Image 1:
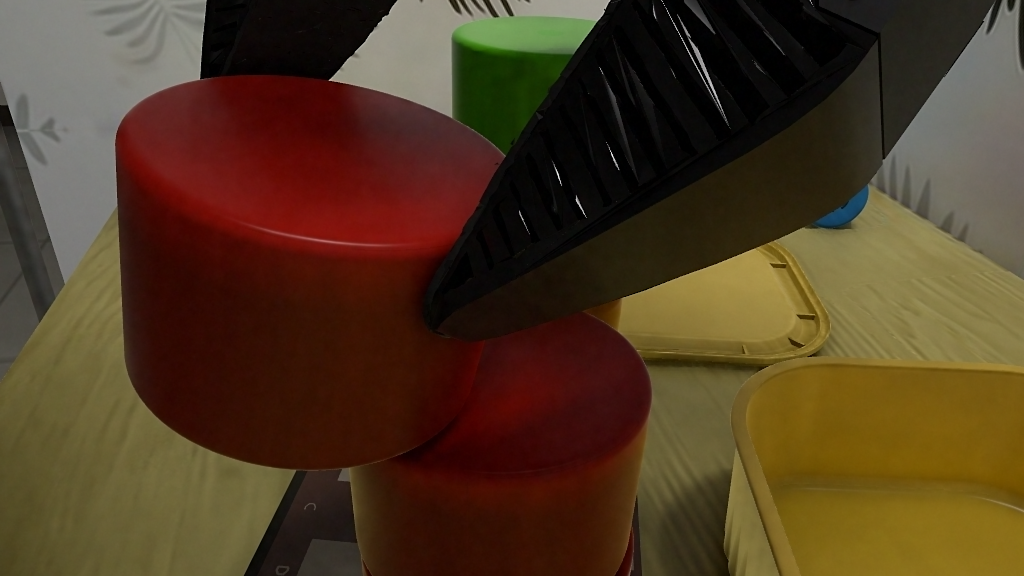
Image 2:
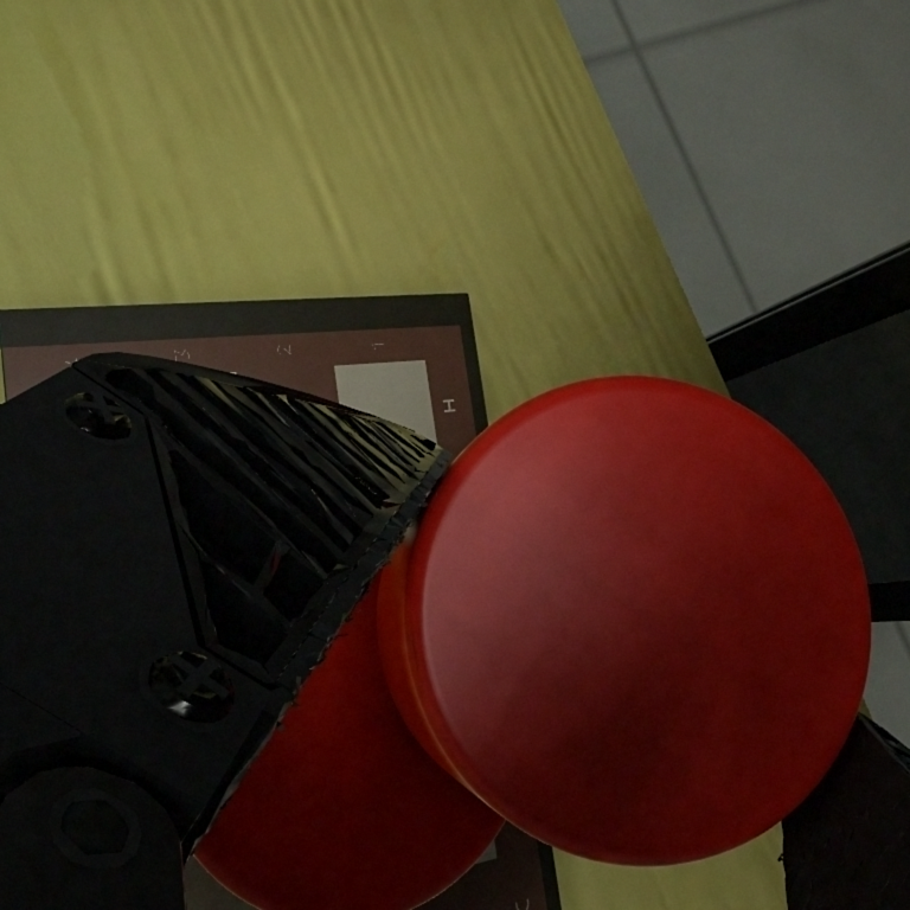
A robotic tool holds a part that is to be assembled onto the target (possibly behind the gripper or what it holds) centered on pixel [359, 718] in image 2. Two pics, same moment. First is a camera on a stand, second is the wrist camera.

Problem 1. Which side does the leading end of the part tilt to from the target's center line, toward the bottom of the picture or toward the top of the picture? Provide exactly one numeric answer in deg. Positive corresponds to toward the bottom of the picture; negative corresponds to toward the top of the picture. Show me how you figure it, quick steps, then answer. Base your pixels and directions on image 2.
Leading end at (562,617)
30 mm back along its center line: (631,612)
If it were straight, that would be at (680,609)
The difference has a component of 5.0 px toward the bottom of the picture
At about 8.61 px/mm, that's 5.0 / 8.61 = 0.6 mm
Its back end leans asin(0.6 / 30) = 1° that way, so its leading end points toward the top of the picture
=> -1
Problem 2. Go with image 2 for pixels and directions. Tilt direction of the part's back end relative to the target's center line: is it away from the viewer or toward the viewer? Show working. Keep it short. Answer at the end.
Leading end at (562,617)
30 mm back along its center line: (631,612)
If it were straight, that would be at (680,609)
The difference has a component of 45.9 px toward the viewer
At about 7.34 px/mm, that's 45.9 / 7.34 = 6.3 mm
Its back end leans asin(6.3 / 30) = 12° that way, so its leading end points away from the viewer
=> toward
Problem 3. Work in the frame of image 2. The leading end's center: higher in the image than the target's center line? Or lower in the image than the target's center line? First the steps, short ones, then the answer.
Leading end at (562,617), target at (359,718)
Gap along the axis ≈ 6.6 mm
Pushed straight on, it lands at (541,619)
Its miss has a component of 103.7 px toward the top of the picture
Scale that way ≈ 7.1 px/mm
Offset = 103.7 / 7.1 = 14.6 mm
=> higher
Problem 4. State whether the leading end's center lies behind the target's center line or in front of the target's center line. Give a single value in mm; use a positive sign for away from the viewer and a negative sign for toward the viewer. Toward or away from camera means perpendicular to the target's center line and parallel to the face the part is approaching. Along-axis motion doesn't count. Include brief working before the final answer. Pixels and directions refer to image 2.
Image 2: leading end at (562,617), target at (359,718)
Image 1: leading end at (310,350), target at (498,366)
Let g be the gap along the axis, d the offset away from image 2's camera, and s the offset downward in image 2
s ≈ -14.6 mm
In image 2 it looks 25.8 mm out along the axis: 0.29 g + 0.94 d + 0.16 s = 25.8
In image 1 it looks 1.7 mm out along the axis: 0.81 g + 0.16 d + 0.56 s = 1.7
Solving: g = 6.7 mm, d = 27.9 mm
=> 27.9
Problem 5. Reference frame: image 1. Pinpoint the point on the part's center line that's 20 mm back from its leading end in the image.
(323,246)
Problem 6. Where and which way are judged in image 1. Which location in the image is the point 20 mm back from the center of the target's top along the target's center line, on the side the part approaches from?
(501,266)
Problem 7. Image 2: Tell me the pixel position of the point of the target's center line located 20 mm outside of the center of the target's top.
(407,727)
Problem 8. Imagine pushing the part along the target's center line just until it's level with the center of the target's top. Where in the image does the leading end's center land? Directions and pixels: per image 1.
(314,383)
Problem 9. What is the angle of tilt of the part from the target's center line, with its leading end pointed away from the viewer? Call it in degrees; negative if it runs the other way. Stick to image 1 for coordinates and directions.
4
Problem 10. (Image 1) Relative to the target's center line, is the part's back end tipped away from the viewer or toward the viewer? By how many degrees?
4° toward
